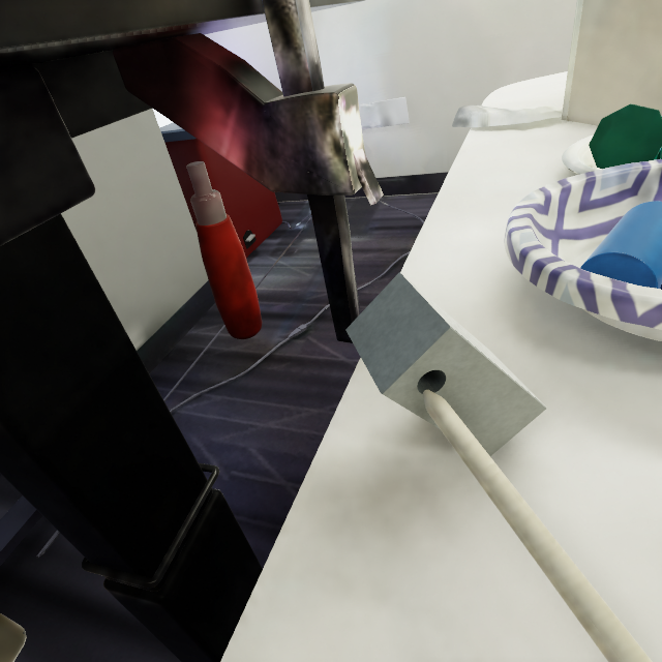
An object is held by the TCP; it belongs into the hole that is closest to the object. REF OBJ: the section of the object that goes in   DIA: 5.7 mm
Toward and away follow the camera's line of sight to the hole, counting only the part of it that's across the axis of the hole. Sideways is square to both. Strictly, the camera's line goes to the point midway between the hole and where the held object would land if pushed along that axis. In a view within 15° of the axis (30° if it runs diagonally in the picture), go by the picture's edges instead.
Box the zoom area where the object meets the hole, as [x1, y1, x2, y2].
[370, 350, 480, 460]
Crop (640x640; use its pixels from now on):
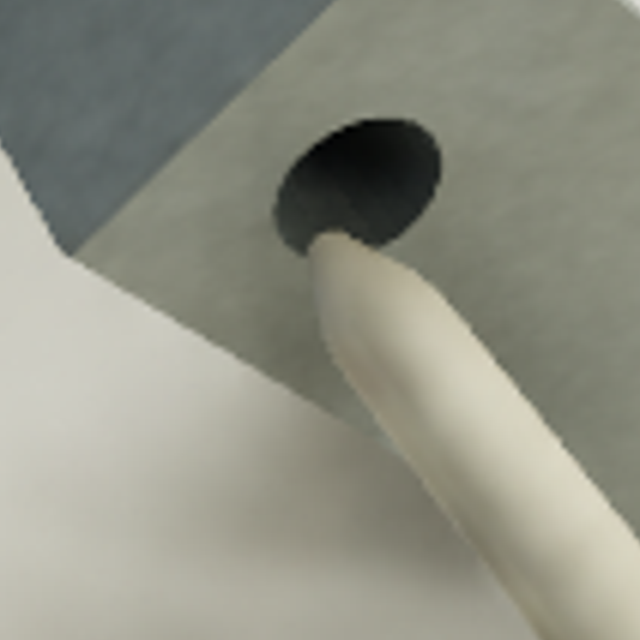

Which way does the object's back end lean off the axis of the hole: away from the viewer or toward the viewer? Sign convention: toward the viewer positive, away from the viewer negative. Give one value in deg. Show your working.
If it were straight, the object would be seen about 49° from end-on
It's seen about 56° from end-on
Its back end leans 56 - 49 = 7° away from the viewer, so its leading end points toward the viewer
Answer: -7

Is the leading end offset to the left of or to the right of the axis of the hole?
left

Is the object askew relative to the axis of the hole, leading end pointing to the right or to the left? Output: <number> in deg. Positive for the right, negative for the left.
-2
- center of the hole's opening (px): [358, 190]
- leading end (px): [325, 246]
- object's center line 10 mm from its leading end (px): [444, 402]
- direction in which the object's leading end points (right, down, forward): [-0.36, -0.58, 0.73]
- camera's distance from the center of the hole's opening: 12.1 cm
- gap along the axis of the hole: 0.7 mm
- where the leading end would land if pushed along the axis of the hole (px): [319, 237]
